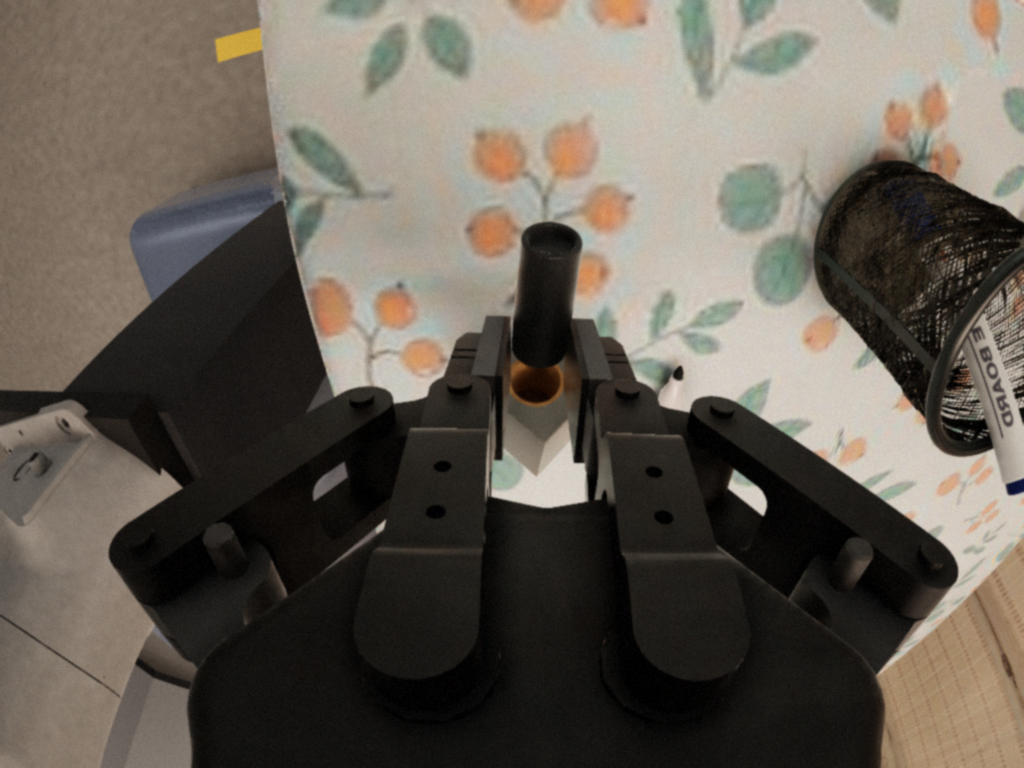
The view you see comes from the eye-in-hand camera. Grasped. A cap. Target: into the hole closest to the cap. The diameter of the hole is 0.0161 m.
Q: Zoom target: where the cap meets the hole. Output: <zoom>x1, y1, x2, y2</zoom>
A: <zoom>420, 240, 670, 490</zoom>
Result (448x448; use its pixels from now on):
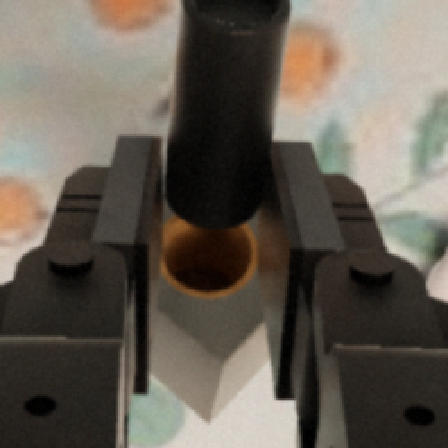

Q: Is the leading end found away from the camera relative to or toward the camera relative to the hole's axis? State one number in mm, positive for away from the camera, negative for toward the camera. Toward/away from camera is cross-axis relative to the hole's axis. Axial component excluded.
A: -2

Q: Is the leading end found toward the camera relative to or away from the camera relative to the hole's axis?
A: toward

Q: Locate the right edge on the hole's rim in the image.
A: (251, 257)

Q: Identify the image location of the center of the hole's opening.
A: (206, 250)

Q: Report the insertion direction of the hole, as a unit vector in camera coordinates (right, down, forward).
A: [-0.02, 0.45, 0.89]

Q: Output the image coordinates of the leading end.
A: (213, 192)

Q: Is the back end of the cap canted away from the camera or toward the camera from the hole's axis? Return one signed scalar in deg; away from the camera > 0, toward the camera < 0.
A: 10

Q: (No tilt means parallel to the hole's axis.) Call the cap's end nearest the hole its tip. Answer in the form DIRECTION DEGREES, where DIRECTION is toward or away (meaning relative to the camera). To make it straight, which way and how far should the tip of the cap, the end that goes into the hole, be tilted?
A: away 10

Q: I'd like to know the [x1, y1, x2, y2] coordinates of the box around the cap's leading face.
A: [164, 156, 262, 231]

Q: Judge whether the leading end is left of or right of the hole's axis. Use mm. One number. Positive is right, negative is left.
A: 0

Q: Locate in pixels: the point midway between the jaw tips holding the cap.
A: (212, 215)

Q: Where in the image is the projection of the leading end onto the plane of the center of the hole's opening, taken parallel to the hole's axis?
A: (203, 260)

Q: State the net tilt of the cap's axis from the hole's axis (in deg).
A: 10 degrees
